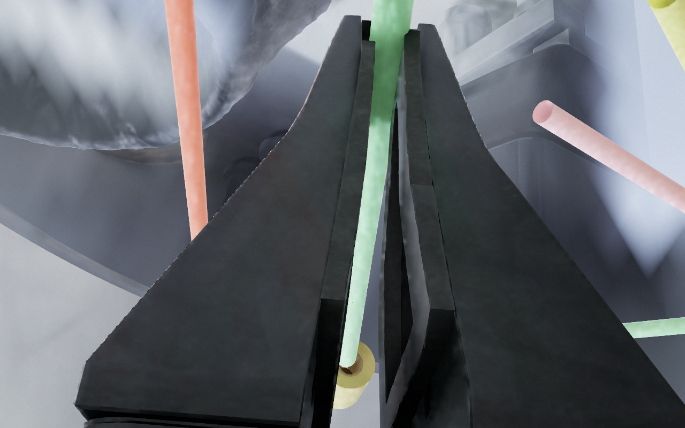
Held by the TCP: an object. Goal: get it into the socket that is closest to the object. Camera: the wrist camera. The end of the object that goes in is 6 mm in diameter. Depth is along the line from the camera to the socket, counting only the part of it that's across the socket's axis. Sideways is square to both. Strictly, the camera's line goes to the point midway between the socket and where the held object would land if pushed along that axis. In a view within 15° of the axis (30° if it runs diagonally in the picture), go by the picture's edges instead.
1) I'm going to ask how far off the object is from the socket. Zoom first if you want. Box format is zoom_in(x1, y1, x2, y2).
zoom_in(300, 300, 400, 400)
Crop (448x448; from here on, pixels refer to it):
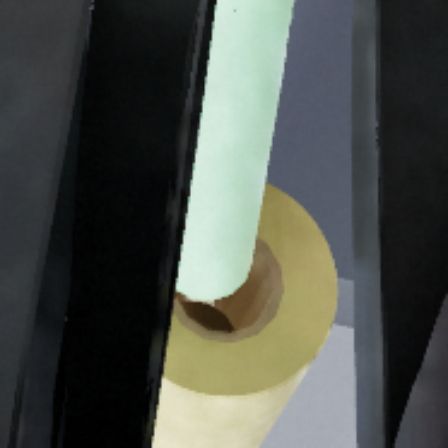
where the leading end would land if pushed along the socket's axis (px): [196, 276]
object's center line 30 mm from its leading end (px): [231, 62]
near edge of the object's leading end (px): [186, 296]
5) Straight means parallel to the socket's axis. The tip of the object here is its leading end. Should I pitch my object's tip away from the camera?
Yes.
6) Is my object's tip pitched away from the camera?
No.
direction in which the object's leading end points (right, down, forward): [-0.05, 0.53, 0.85]
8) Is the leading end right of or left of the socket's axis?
left
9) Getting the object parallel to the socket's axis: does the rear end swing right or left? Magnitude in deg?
right, 7°
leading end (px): [205, 257]
